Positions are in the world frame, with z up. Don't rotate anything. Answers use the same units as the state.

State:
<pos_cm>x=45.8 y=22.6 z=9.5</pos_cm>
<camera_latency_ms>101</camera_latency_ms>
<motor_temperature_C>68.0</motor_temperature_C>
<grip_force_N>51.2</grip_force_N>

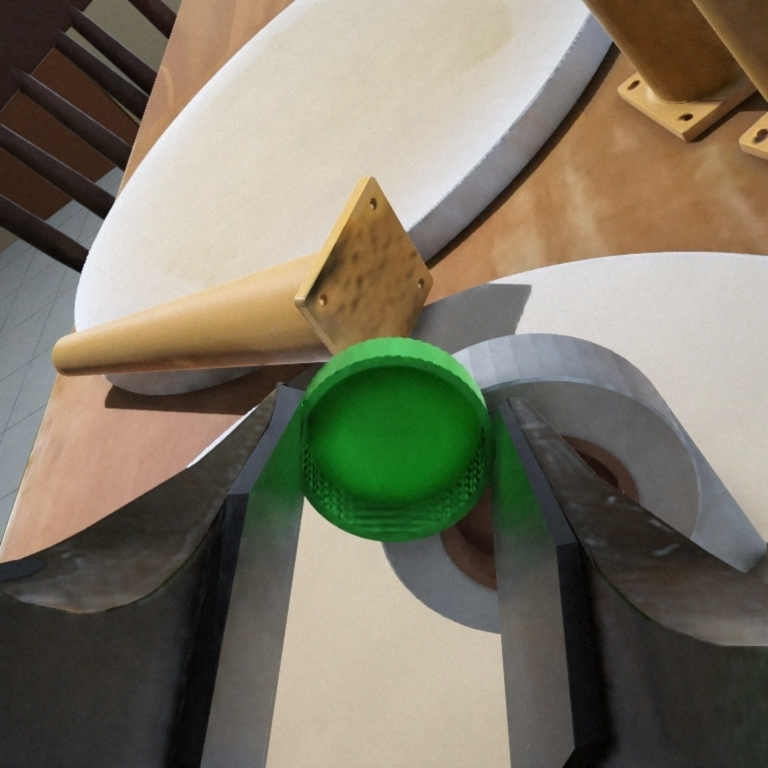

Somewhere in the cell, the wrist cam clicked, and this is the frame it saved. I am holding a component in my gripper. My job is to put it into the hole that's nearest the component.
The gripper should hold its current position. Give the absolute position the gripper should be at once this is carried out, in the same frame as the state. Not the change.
x=45.8 y=22.6 z=9.5
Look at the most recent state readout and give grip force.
51.2 N
